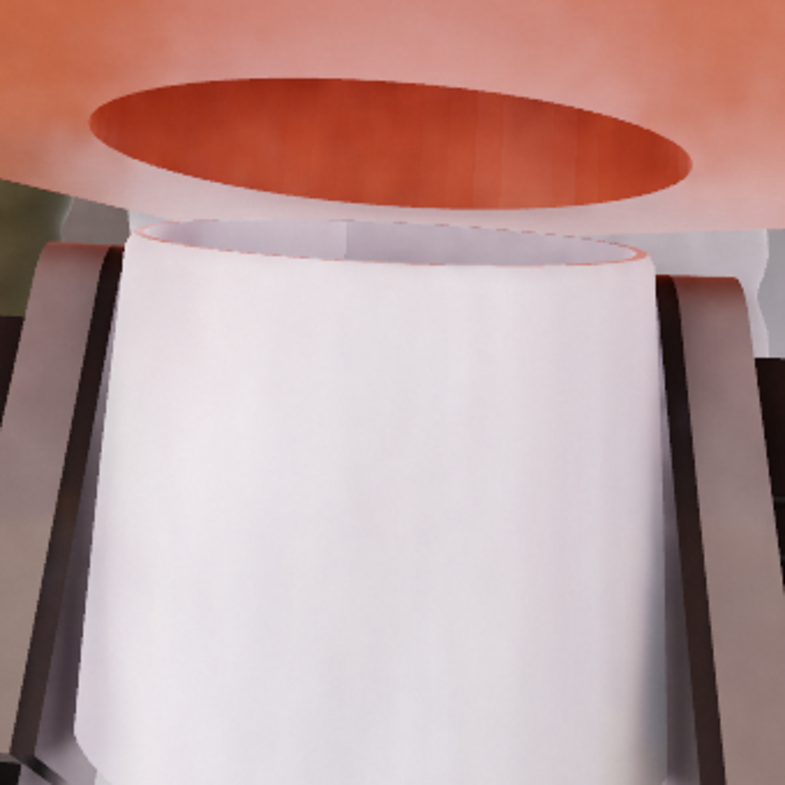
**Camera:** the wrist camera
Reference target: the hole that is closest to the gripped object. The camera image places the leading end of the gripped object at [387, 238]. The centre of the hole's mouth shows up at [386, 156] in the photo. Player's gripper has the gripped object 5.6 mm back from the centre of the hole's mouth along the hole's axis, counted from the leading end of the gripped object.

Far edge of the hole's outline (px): [383, 205]
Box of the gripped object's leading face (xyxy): [126, 217, 653, 267]
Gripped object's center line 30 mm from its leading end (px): [372, 639]
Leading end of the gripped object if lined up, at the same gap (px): [380, 230]
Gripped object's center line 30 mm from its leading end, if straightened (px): [358, 661]
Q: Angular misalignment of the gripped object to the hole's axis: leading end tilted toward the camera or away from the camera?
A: Toward
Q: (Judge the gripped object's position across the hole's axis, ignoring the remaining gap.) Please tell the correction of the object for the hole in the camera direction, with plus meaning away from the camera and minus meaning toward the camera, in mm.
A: -4 mm
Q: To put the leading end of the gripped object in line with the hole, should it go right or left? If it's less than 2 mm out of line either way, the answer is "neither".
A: neither
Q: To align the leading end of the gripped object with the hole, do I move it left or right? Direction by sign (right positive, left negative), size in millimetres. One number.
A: -1
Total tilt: 13°
